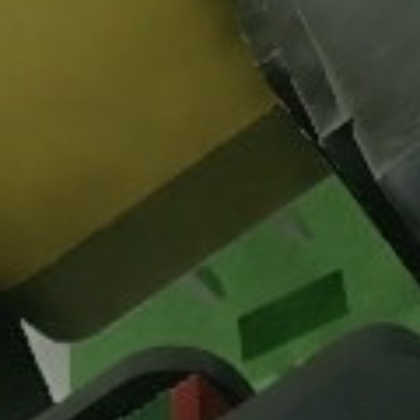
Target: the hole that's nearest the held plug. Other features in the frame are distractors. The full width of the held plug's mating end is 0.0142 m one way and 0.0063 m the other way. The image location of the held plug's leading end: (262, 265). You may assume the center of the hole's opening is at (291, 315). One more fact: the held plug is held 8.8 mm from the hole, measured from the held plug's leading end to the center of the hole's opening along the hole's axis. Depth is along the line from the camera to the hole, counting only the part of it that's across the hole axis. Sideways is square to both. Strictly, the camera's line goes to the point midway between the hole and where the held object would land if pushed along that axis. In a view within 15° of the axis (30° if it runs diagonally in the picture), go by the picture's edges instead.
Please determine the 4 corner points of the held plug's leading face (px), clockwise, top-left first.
(209, 283), (305, 218), (318, 247), (220, 312)

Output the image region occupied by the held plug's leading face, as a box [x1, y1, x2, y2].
[209, 218, 318, 312]

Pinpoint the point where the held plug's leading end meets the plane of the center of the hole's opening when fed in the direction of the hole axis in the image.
(300, 302)

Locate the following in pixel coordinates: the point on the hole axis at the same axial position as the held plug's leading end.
(254, 278)

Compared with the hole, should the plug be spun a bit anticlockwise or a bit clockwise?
clockwise

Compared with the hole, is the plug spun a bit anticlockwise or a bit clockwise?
anticlockwise

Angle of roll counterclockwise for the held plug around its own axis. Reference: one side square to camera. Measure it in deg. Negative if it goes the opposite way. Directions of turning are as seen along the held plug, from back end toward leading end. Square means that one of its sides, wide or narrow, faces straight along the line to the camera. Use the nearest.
-15.9

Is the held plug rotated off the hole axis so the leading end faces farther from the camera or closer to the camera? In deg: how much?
Farther, 0.8°
